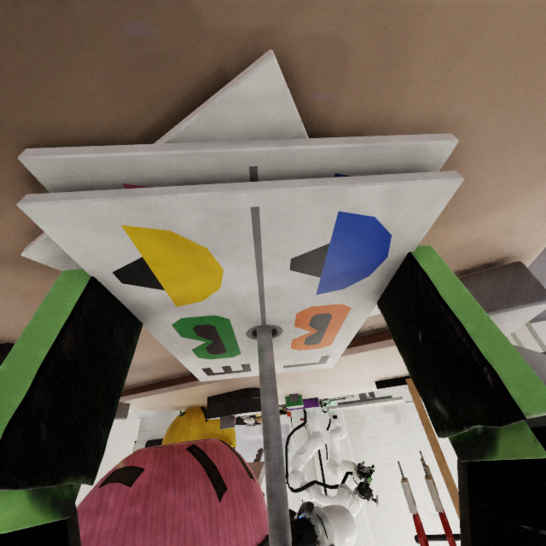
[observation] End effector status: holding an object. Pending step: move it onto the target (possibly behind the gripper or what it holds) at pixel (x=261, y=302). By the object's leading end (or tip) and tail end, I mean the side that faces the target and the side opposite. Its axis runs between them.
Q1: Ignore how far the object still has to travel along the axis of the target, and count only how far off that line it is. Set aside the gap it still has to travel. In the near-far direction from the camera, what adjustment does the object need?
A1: Move it nearer the camera.
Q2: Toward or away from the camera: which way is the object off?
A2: Away from the camera
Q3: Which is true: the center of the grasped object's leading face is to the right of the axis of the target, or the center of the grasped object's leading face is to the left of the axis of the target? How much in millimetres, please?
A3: 0.1 mm right
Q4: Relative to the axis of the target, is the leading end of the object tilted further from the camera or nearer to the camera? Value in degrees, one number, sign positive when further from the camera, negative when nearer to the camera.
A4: 4
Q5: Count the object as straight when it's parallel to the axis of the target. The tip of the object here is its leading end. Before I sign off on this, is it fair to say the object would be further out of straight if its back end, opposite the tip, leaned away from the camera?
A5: No
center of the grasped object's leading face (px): [263, 324]
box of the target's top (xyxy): [9, 138, 464, 352]
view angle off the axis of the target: 63°
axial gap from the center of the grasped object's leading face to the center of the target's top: 7.1 mm
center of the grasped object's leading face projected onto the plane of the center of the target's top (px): [262, 306]
